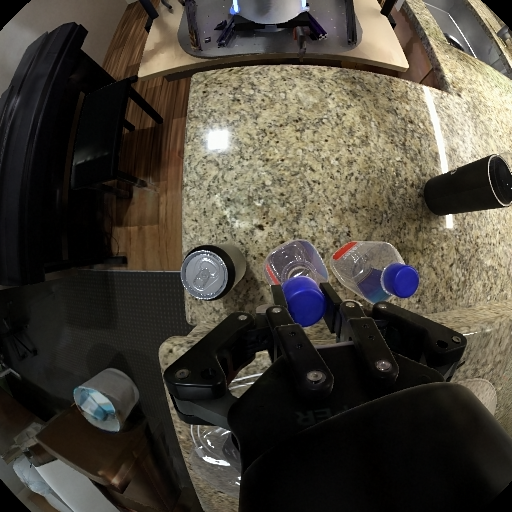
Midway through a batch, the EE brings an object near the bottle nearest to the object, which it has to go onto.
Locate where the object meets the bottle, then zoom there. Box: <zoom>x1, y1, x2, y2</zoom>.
<zoom>250, 230, 350, 330</zoom>
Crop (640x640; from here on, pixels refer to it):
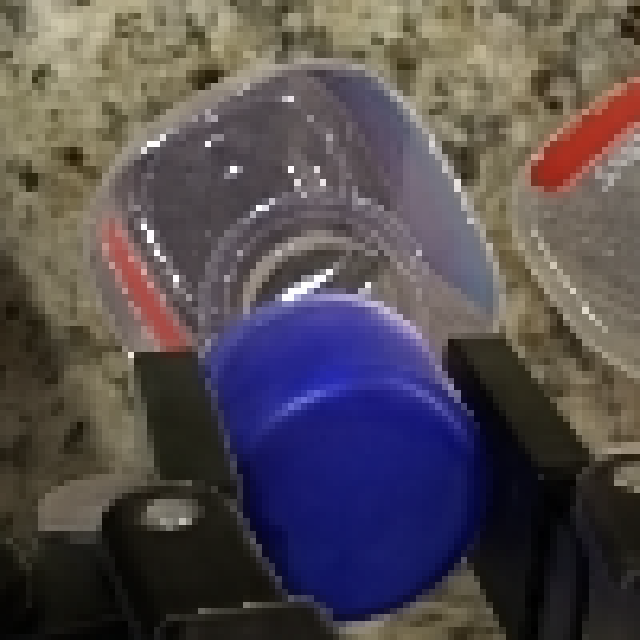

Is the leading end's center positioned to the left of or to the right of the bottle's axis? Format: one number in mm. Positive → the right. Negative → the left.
-4.0

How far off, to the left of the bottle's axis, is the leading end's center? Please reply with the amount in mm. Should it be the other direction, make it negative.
4.0

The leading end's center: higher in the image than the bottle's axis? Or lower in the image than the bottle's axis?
Lower

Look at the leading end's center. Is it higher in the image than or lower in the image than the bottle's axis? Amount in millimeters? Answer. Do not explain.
Lower, 6.4 mm

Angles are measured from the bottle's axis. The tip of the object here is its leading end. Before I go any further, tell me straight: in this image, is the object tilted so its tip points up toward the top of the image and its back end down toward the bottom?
Yes

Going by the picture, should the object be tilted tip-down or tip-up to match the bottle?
tip-down

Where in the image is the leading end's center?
[315, 415]

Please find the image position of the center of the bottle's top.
[331, 329]

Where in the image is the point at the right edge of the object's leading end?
[443, 410]

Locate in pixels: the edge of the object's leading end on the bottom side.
[305, 532]

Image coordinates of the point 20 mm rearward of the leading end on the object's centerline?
[349, 495]

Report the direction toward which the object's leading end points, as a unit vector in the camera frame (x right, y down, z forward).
[-0.01, -0.26, 0.97]

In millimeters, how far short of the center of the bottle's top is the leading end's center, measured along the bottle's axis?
Hard to tell from nearly end-on: probably 15 to 35 mm. A side view would help.

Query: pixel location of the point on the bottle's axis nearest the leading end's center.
[351, 361]

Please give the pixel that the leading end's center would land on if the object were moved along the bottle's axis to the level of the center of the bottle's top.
[299, 378]

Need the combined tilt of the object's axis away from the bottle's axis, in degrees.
12 degrees

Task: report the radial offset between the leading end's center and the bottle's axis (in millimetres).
7.5 mm
